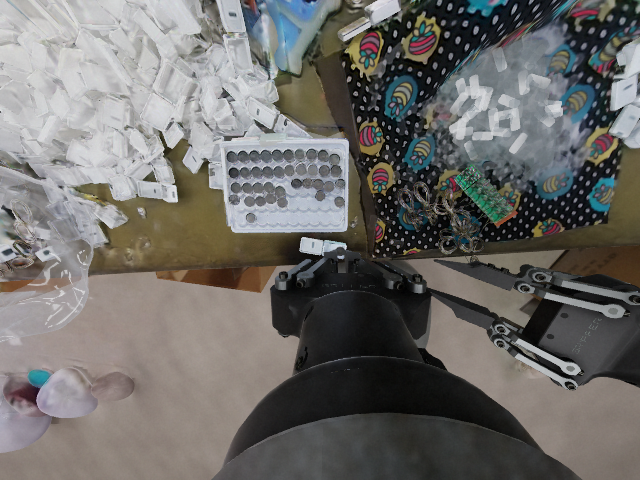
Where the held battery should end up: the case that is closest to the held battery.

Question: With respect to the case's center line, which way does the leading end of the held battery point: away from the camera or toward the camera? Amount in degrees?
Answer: Can't tell exactly from this view: probably between 43.0° toward and 34.0° away. A closer look or another angle would help.
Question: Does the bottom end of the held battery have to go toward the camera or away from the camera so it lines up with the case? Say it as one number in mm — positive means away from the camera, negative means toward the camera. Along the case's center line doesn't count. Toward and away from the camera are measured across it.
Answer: 3
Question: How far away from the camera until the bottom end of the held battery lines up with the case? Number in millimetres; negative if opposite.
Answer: 3
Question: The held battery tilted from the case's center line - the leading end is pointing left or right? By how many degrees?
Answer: Hard to tell from this view: somewhere between 47.0° left and 31.0° right. I'd look again from closer, or from another side.
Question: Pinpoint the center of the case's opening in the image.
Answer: (334, 250)
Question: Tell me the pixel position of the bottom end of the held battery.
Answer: (340, 250)
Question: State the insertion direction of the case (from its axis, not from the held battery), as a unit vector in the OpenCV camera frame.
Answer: [0.04, -0.26, 0.96]
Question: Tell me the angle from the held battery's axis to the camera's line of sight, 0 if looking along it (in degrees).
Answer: 26.0
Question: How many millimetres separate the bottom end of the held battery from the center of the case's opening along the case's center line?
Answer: Can't tell exactly at this size: about 0 to 21 mm. A closer look would help.
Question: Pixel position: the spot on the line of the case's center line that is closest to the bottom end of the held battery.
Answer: (334, 253)
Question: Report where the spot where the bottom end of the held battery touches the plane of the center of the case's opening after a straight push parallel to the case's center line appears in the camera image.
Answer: (339, 247)
